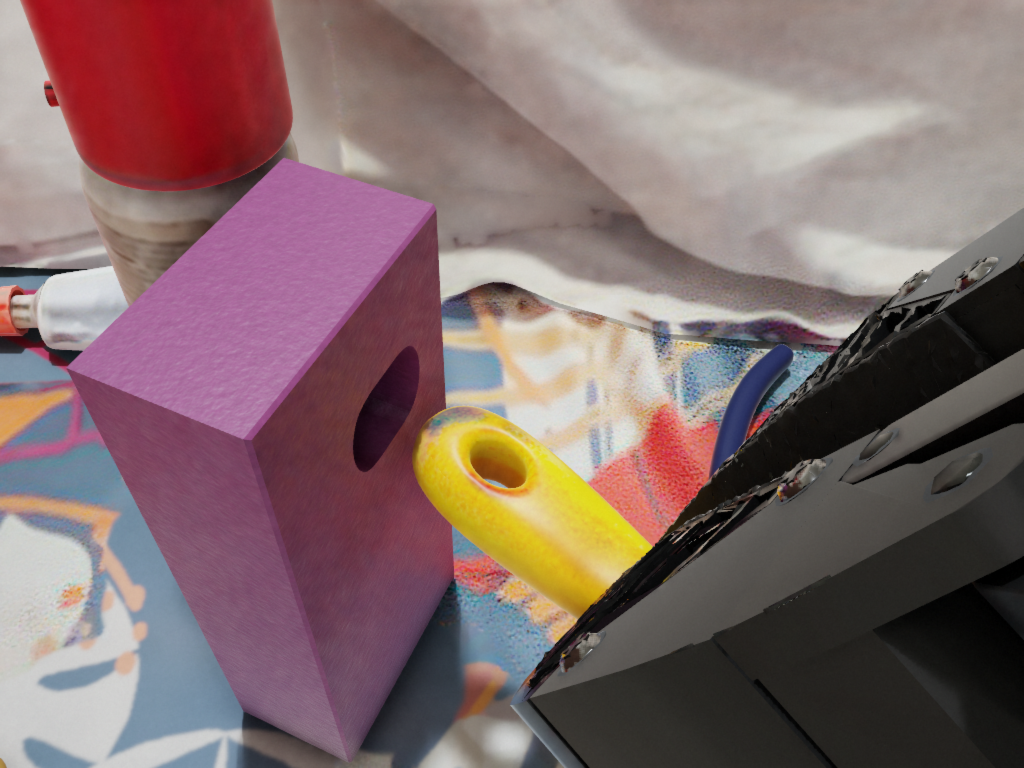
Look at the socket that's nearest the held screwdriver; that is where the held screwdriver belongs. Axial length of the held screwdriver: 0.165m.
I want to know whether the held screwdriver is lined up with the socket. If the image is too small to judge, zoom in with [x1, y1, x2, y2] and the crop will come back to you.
[290, 190, 750, 650]
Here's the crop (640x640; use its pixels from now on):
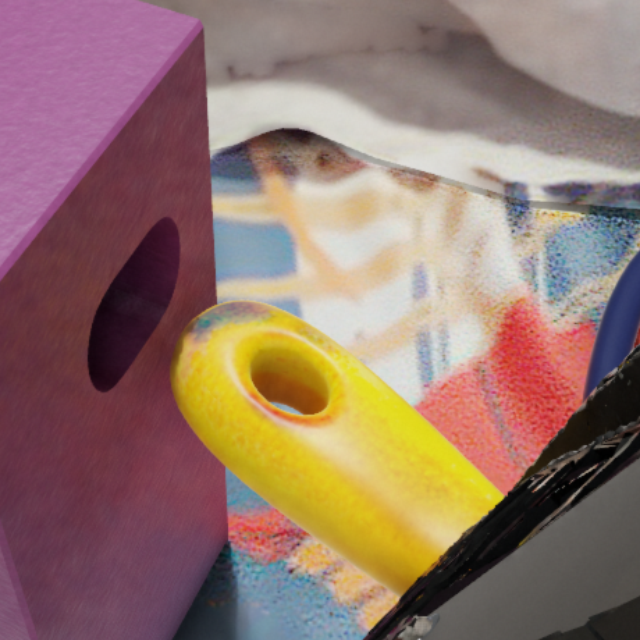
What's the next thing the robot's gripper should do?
Swing the held screwdriver's back end 17° up in the image and 7° farther from the camera, pivoting on its leading end. Move the held screwdriver 13.7 mm closer to the camera. Then push it straight in.
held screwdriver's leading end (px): (188, 327)
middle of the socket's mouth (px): (136, 304)
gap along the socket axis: 2.0 mm
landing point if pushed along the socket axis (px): (173, 322)
